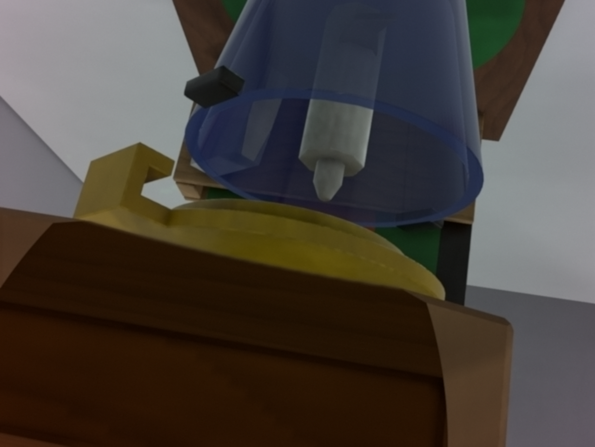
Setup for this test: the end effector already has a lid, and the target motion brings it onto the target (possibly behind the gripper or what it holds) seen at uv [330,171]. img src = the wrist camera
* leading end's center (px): (287, 236)
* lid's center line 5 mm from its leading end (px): (283, 257)
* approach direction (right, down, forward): [0.18, -0.92, 0.34]
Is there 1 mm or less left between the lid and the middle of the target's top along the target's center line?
no
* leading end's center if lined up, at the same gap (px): (317, 243)
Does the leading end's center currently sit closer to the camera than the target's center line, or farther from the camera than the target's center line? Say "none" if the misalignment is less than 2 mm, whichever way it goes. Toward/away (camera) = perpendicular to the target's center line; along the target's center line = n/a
none
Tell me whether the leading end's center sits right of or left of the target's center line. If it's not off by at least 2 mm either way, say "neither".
left
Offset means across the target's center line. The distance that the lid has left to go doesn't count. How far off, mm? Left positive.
6.7 mm
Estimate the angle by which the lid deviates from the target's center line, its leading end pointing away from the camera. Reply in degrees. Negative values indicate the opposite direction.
0
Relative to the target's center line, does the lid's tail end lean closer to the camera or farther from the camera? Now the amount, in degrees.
0°
